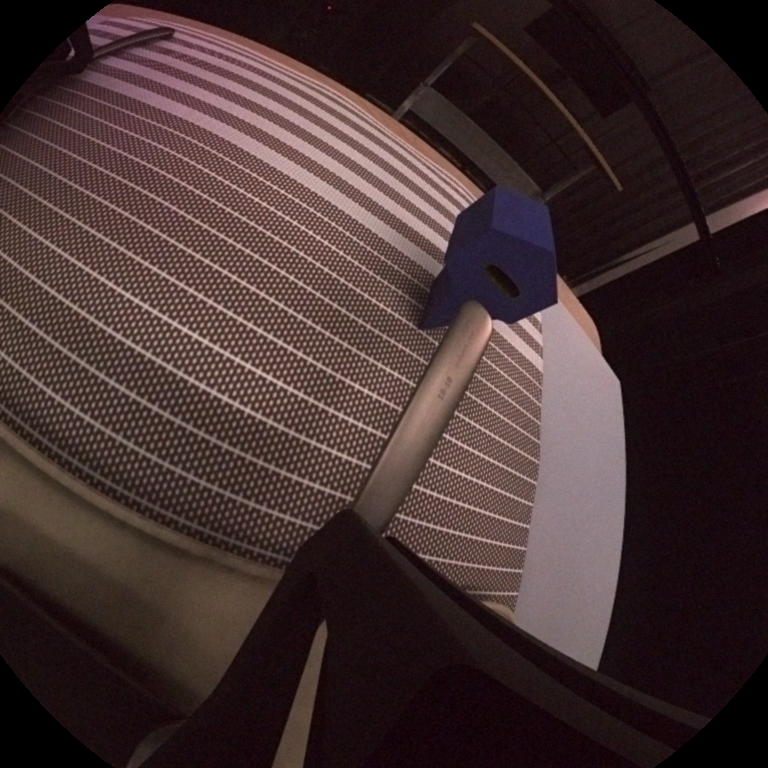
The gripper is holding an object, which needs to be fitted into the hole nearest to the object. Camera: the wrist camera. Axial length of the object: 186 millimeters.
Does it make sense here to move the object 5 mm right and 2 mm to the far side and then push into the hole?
No. Swing the object's tail end 11.1° right and 5.0° to the far side, pivoting on its leading end. Then make that move, and slide it straight in.
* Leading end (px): (483, 308)
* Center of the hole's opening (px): (503, 281)
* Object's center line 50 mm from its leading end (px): (409, 445)
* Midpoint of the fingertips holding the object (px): (349, 543)
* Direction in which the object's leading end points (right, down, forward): [0.49, -0.72, 0.48]
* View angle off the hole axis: 38.6°

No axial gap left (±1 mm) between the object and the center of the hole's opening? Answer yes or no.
No
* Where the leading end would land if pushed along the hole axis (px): (488, 273)
